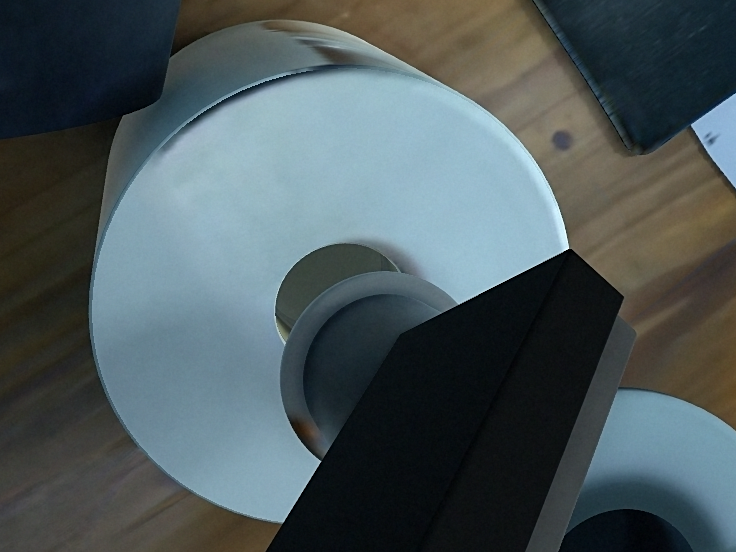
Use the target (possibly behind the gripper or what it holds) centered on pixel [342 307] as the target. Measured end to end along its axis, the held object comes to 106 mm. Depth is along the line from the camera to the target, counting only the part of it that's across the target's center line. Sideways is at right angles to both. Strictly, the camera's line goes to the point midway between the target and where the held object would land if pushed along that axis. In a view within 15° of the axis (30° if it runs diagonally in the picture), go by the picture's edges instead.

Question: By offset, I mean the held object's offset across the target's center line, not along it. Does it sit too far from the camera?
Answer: Yes.

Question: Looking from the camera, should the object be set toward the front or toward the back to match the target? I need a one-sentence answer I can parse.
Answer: It should be set toward the front.

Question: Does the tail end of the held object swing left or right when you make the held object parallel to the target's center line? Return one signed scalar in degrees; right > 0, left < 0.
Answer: -6

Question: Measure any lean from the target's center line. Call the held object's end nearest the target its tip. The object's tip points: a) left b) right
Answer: a

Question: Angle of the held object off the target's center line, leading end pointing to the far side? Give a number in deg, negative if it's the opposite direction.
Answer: 11

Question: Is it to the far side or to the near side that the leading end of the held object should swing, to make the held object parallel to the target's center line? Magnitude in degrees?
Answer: 11° to the near side
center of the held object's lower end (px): (381, 373)
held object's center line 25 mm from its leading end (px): (412, 402)
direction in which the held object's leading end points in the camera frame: [-0.23, -0.01, 0.97]
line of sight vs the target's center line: 23°
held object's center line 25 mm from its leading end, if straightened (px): (409, 433)
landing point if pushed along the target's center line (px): (359, 326)
